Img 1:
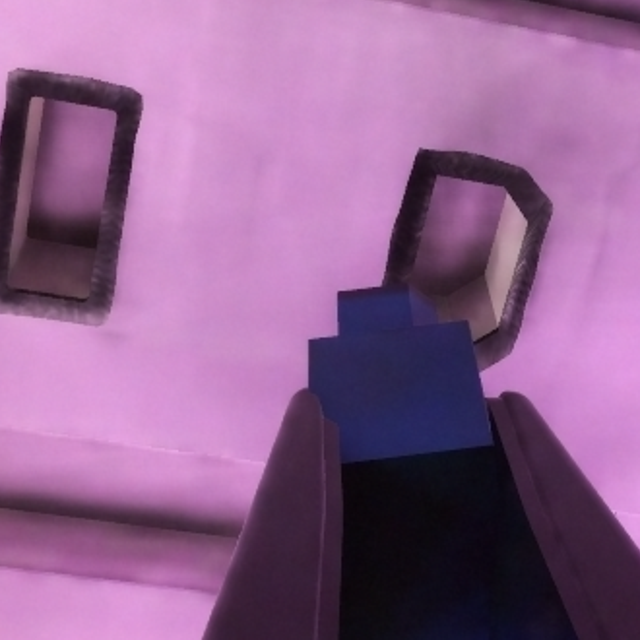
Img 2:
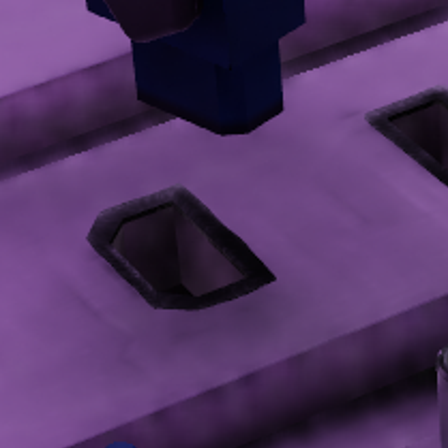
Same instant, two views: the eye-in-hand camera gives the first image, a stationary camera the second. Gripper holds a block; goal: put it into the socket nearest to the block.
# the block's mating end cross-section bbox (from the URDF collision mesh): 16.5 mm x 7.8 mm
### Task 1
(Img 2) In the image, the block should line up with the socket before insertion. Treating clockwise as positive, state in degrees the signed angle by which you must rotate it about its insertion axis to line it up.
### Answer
+18°

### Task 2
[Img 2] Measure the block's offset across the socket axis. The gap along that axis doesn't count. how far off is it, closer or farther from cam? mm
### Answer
farther, 5.3 mm

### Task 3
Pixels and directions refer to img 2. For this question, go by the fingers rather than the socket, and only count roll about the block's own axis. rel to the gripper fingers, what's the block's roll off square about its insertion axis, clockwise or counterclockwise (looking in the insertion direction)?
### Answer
counterclockwise

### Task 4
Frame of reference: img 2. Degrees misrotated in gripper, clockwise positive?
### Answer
-9°

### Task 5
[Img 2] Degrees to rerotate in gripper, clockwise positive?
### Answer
+9°

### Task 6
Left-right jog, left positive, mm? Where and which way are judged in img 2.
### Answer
5.3 mm

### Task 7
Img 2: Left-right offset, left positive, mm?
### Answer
-5.3 mm
